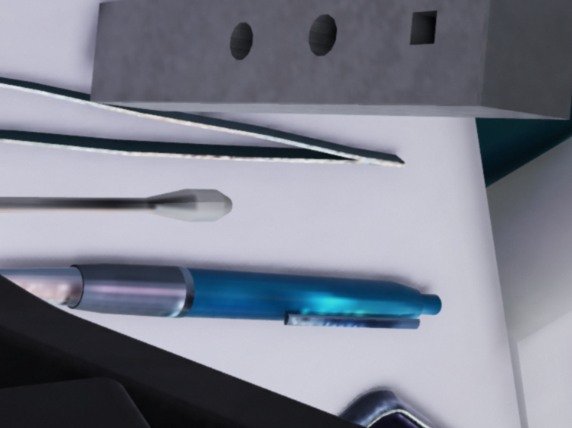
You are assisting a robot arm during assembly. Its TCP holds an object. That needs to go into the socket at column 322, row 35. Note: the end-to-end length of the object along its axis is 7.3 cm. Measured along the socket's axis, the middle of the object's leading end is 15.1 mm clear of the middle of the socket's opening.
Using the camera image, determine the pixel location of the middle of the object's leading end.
(227, 205)

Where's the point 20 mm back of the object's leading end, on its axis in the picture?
(107, 205)

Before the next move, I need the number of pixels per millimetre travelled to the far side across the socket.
4.4

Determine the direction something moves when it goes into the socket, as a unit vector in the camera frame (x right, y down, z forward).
[0.86, 0.09, 0.50]

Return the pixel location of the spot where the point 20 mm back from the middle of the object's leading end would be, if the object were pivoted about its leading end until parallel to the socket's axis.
(102, 195)

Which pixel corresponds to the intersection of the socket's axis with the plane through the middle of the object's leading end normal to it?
(239, 20)

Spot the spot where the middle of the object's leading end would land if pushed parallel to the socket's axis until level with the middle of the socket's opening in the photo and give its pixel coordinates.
(311, 211)

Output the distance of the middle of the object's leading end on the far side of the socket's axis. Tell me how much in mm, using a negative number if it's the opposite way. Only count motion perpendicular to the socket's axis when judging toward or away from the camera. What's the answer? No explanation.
-2.9

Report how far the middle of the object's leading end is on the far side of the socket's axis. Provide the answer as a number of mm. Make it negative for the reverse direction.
-2.9

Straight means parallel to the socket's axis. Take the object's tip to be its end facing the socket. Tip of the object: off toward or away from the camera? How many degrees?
Away, 5°

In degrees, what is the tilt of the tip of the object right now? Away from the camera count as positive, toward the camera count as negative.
+5°

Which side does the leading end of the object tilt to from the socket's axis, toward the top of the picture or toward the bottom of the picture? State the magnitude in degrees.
3 degrees up

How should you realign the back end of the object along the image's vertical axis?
Tilt it up

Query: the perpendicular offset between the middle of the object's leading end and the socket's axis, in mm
26.0
